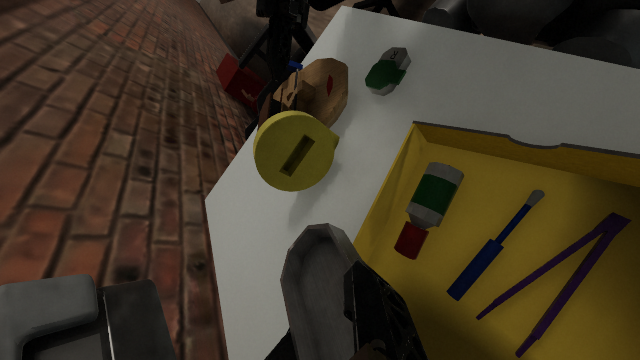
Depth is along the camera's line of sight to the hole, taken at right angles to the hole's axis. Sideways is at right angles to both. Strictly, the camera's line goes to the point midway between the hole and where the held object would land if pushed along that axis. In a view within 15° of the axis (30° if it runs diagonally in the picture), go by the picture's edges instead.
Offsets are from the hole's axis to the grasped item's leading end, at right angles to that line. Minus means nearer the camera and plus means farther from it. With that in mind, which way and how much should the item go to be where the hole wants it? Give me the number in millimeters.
-3.0 mm
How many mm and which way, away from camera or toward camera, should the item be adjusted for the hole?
3.0 mm toward the camera.
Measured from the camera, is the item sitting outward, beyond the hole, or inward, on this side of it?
Outward
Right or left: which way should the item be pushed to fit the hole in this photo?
It should be pushed to the right.
